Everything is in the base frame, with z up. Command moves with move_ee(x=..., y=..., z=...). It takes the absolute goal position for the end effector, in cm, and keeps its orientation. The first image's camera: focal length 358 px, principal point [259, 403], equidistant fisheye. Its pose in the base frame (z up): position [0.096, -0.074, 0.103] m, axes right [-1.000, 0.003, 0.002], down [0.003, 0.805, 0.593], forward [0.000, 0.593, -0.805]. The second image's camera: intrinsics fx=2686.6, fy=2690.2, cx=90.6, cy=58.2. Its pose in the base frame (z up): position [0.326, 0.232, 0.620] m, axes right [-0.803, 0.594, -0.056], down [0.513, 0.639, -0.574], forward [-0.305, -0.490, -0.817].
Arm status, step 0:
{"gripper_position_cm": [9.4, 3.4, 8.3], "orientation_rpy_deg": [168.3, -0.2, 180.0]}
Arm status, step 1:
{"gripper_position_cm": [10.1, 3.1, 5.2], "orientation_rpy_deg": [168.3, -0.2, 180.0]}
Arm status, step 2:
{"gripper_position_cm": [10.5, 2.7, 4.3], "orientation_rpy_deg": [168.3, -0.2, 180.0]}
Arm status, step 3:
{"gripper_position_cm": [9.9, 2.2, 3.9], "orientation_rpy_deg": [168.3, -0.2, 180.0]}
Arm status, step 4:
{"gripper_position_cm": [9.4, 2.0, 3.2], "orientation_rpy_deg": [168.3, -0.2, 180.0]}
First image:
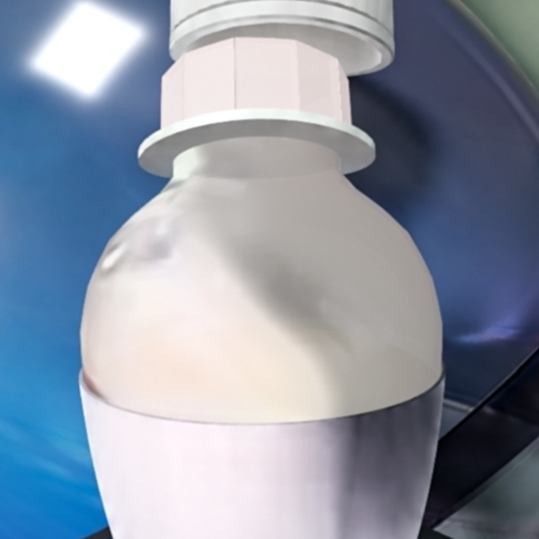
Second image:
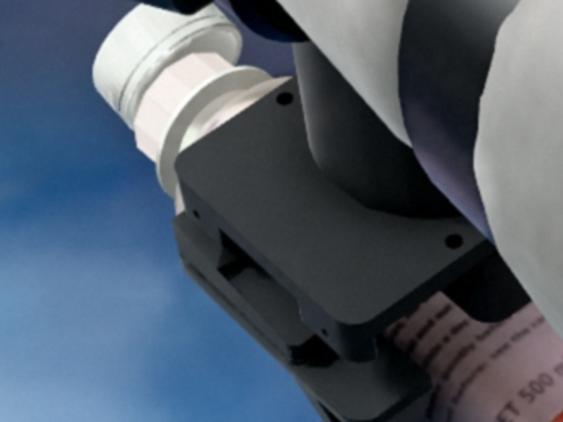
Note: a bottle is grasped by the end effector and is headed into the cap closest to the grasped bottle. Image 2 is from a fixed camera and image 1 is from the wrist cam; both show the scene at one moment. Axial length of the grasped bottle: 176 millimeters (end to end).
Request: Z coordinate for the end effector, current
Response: 3.2
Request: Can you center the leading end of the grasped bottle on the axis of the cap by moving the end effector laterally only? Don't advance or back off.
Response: move_ee(x=8.9, y=2.0, z=3.4)
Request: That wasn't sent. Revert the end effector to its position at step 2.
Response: move_ee(x=10.5, y=2.7, z=4.3)
